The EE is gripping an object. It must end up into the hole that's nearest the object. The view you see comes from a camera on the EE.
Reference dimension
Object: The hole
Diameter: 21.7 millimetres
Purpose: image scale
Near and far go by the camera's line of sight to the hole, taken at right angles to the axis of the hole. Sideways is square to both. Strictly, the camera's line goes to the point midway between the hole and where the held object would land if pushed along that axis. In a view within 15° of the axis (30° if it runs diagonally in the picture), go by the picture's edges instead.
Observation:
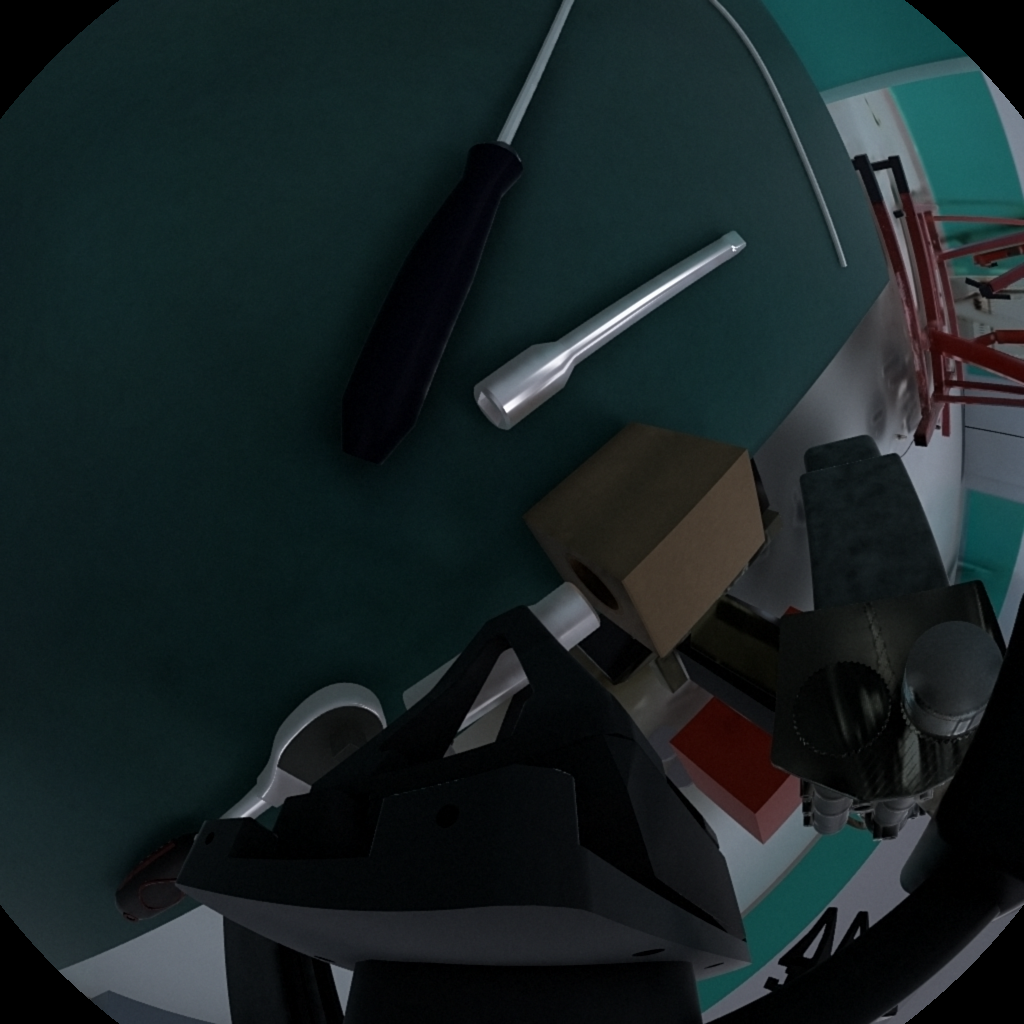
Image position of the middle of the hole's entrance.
(593, 584)
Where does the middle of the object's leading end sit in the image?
(584, 602)
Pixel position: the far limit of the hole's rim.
(588, 589)
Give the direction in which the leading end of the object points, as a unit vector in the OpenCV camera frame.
[0.81, -0.57, 0.13]
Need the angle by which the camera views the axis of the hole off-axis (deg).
78 degrees
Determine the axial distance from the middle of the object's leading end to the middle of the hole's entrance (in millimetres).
5 mm
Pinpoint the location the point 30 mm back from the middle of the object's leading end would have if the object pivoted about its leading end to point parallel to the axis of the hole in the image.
(514, 666)
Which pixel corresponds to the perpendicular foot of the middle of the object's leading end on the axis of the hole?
(582, 594)
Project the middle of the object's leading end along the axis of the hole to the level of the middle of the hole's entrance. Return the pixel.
(595, 592)
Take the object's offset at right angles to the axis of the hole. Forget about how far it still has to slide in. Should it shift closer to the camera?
Yes
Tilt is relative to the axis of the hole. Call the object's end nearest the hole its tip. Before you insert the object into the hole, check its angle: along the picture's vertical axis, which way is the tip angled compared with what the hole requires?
Down
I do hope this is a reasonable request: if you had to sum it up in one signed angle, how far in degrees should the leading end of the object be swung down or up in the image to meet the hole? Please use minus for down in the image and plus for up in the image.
+6°
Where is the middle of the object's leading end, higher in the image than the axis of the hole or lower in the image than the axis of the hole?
lower
